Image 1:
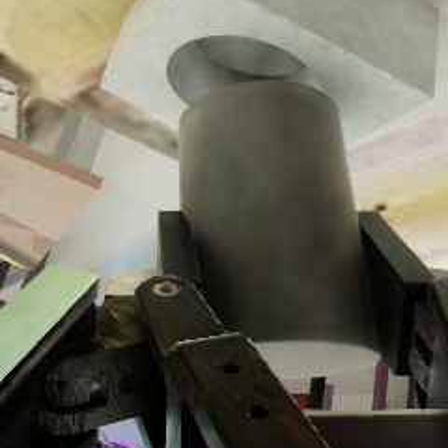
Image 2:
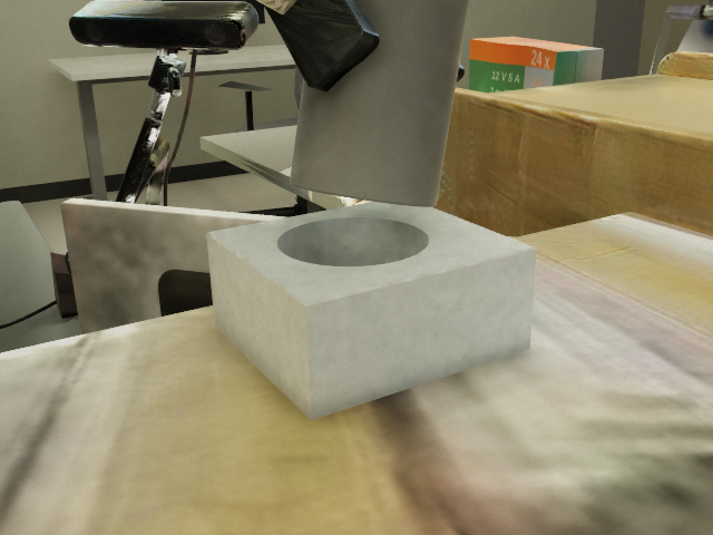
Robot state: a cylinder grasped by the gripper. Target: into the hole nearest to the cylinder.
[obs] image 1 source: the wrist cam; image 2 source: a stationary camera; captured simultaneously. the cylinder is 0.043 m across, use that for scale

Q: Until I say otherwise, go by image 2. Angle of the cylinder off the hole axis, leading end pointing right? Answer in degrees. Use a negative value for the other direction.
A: -10
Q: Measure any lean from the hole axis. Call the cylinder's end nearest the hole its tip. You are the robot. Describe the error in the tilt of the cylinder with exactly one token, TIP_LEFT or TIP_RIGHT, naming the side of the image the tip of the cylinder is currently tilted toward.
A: TIP_LEFT
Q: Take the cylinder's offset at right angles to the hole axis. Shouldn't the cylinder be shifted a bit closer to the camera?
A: Yes
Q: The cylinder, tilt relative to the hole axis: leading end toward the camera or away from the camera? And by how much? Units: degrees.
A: 12 degrees toward
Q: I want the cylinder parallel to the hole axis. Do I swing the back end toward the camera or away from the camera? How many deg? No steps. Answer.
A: 12 degrees toward
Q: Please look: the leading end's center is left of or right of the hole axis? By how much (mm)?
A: 3.1 mm right
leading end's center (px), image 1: [257, 123]
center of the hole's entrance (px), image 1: [241, 86]
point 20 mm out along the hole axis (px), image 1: [226, 146]
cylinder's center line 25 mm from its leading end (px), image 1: [265, 210]
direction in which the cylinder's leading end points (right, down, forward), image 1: [0.01, -0.85, 0.52]
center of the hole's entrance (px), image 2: [353, 239]
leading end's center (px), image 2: [362, 195]
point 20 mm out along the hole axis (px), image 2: [351, 171]
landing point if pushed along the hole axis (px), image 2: [363, 232]
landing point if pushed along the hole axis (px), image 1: [265, 89]
